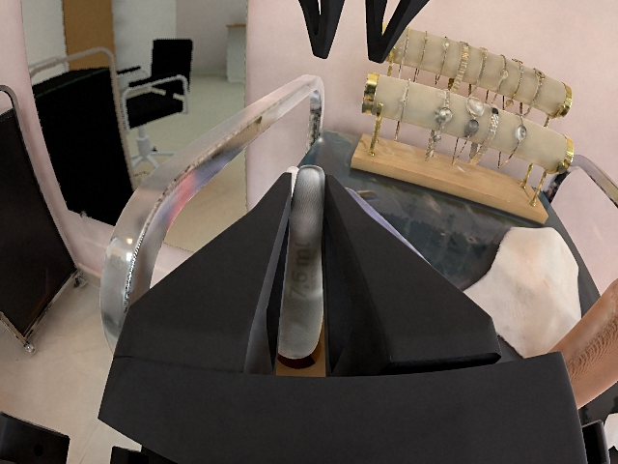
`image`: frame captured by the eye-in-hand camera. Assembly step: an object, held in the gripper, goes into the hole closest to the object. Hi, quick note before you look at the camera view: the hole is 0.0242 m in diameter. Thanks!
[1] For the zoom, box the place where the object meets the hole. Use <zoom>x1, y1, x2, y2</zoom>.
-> <zoom>170, 220, 390, 440</zoom>
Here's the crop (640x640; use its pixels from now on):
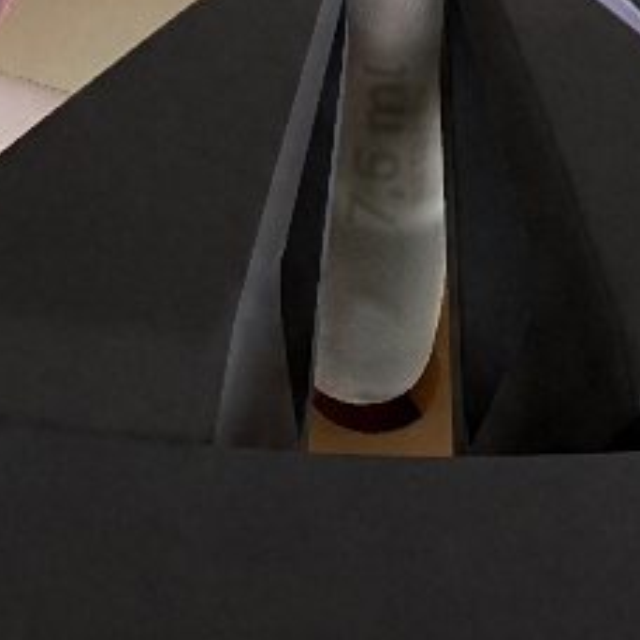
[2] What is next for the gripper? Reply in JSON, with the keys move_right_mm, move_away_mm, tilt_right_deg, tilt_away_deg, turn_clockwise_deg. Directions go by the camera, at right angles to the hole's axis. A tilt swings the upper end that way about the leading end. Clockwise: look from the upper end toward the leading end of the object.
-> {"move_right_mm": 1.9, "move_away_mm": 0.6, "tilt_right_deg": 1, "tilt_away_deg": -8, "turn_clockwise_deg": 0}
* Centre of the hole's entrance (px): (371, 371)
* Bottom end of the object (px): (361, 358)
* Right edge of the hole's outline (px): (441, 378)
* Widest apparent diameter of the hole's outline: 140 px
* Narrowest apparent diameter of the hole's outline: 119 px
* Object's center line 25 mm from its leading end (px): (370, 256)
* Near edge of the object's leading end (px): (355, 409)
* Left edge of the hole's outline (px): (301, 362)
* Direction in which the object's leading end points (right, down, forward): [-0.09, 0.85, 0.53]
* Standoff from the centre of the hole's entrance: 5.0 mm
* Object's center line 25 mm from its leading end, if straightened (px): (369, 273)
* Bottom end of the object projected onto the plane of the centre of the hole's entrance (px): (359, 372)
